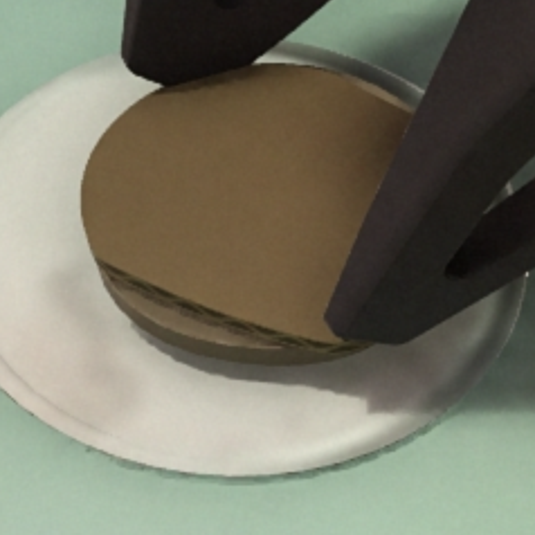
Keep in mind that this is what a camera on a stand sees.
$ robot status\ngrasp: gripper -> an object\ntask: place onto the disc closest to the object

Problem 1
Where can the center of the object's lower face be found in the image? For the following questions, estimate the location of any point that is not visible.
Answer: (285, 205)
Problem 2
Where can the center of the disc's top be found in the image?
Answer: (280, 189)
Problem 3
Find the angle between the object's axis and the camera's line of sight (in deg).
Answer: 41°
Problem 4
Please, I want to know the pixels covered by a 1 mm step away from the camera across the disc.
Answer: 5.0
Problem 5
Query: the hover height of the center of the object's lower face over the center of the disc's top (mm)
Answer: 2 mm
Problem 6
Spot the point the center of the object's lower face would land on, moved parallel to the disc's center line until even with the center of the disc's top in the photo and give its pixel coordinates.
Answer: (285, 212)
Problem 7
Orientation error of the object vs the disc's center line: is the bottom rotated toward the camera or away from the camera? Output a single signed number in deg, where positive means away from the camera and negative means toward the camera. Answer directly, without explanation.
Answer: 1
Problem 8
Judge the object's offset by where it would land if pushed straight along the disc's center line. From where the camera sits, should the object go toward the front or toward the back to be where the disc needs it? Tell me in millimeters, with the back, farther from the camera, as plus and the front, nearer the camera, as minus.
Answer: +5 mm
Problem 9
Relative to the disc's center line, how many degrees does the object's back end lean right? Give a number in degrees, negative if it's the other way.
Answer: 1
